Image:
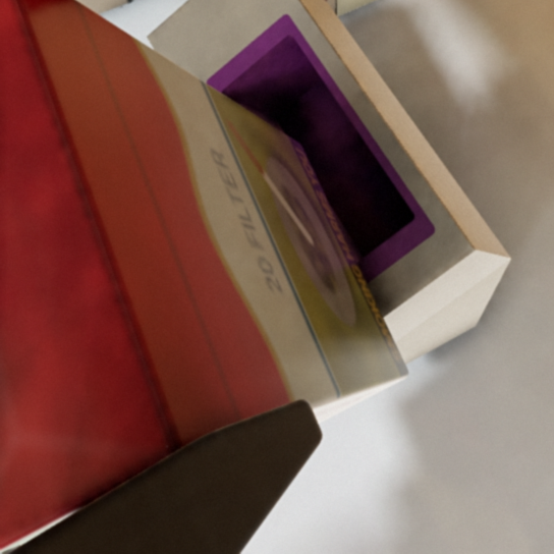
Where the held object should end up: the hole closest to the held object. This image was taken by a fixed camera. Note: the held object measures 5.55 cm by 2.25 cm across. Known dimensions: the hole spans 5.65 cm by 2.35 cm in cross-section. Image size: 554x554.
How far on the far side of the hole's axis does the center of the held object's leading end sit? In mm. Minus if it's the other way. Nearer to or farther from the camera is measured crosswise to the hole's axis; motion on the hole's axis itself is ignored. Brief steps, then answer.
Leading end at [308, 277], hole at [311, 150]
Gap along the axis ≈ 8.9 mm
Pushed straight in, it lands at [325, 277]
Its miss has a component of 44.1 px towards the camera
Scale that way ≈ 3.93 px/mm
Offset = 44.1 / 3.93 = 11.2 mm
Answer: -11.2
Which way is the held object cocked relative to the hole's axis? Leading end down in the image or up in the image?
down
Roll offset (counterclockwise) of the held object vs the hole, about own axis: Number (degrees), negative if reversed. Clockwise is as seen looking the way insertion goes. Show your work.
Across its leading end, its midline runs from [258, 167] to [363, 400]
Matched to the hole, that would run from [246, 175] to [377, 391]
So it's rolled about 7° clockwise
Answer: -7
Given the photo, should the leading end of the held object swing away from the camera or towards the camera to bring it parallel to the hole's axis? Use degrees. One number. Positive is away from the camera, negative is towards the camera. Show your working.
Leading end at [308, 277]
50 mm back along its center line: [186, 257]
If it were straight, that would be at [160, 271]
The difference has a component of 20.4 px towards the camera
At about 5.71 px/mm, that's 20.4 / 5.71 = 3.6 mm
Its tail end leans asin(3.6 / 50) = 4° that way, so its leading end points away from the camera
Answer: -4
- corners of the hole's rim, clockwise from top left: [219, 92], [290, 32], [416, 217], [334, 279]
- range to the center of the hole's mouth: 16.6 cm
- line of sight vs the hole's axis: 28 degrees
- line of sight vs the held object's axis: 21 degrees
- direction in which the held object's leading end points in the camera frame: [0.25, 0.21, 0.95]
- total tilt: 5 degrees
